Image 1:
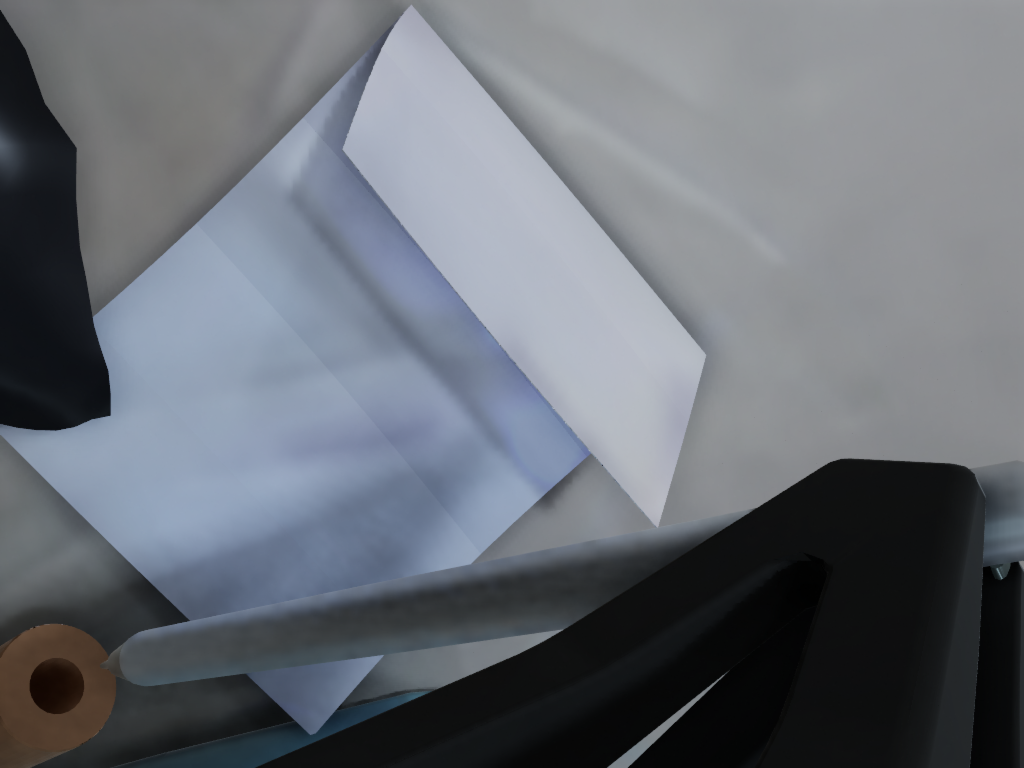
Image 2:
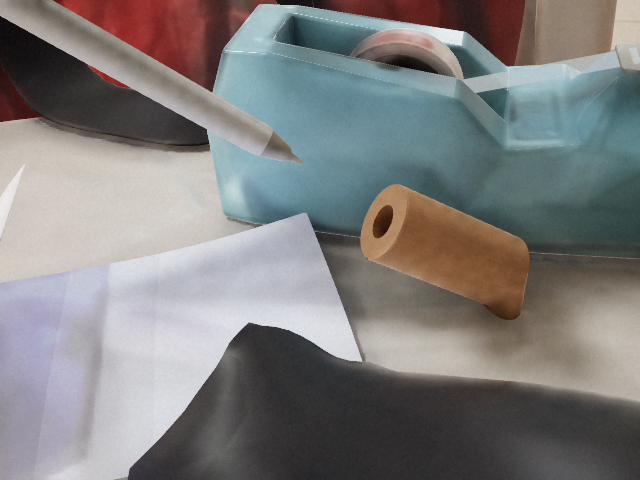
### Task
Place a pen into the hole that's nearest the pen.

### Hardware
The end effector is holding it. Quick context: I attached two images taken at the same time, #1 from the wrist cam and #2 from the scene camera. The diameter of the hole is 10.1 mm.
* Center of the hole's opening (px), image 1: (57, 685)
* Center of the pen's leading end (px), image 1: (102, 665)
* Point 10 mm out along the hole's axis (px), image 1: (82, 672)
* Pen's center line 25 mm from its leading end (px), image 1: (197, 650)
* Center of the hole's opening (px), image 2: (382, 221)
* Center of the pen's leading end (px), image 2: (302, 163)
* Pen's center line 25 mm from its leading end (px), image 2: (216, 115)
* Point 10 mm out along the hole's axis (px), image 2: (353, 209)
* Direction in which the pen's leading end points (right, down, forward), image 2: [0.85, 0.45, 0.28]
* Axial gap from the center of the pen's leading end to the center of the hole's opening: 31 mm
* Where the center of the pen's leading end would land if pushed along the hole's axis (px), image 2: (399, 205)
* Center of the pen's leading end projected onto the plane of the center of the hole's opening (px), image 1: (19, 708)

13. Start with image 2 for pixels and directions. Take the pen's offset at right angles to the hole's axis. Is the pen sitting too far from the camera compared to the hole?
No

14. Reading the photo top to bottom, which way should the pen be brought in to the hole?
Toward the bottom

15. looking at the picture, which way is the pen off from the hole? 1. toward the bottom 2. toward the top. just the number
2

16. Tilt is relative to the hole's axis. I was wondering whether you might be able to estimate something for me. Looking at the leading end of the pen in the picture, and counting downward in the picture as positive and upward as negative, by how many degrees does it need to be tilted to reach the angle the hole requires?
-6°

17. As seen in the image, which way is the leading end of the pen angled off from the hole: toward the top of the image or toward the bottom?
bottom

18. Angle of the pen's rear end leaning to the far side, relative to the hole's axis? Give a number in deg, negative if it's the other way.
8

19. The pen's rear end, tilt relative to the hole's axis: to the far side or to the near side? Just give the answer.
Far side

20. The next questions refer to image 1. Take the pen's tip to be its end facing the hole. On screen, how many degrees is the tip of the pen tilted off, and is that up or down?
10°, up

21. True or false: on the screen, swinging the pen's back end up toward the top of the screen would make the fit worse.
False
